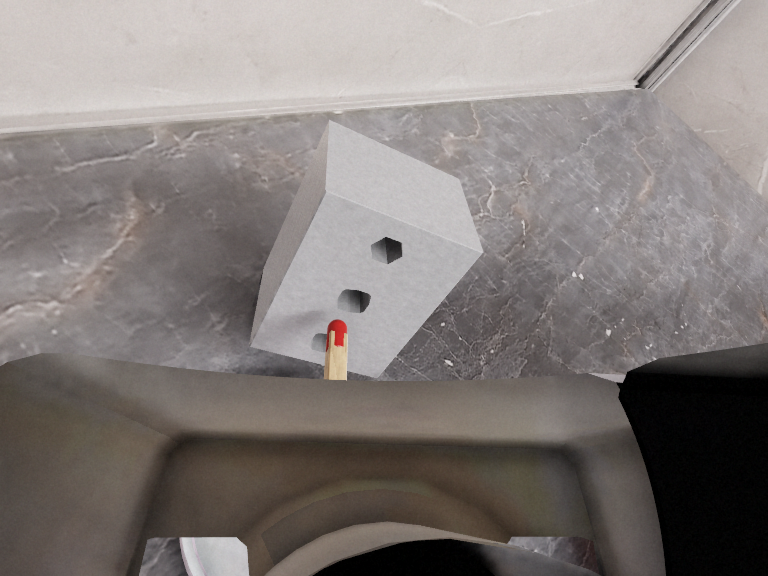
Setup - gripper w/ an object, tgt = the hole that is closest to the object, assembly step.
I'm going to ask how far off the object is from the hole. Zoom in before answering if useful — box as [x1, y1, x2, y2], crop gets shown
[270, 260, 390, 380]
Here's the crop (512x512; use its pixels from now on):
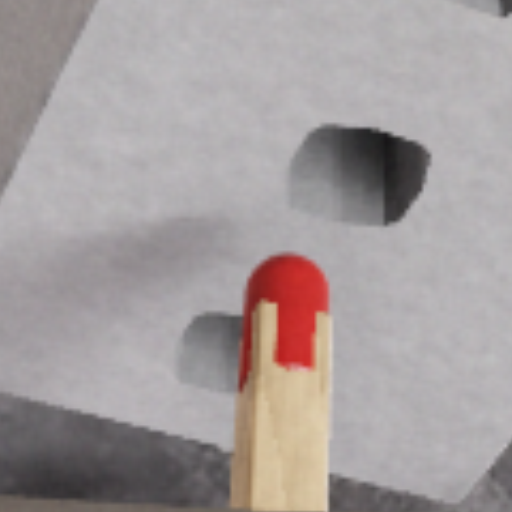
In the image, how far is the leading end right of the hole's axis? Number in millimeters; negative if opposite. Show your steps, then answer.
Leading end at (288, 263), hole at (356, 177)
Gap along the axis ≈ 10.6 mm
Pushed straight in, it lands at (290, 173)
Its miss has a component of 65.9 px left
Scale that way ≈ 11.19 px/mm
Offset = 65.9 / 11.19 = 5.9 mm
So: -5.9
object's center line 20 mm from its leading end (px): (280, 456)
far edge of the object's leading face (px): (289, 285)
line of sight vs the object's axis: 49°
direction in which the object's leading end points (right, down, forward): [-0.04, -0.71, 0.71]
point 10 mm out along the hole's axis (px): (357, 260)
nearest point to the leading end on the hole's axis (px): (357, 266)
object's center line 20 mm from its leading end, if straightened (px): (285, 454)
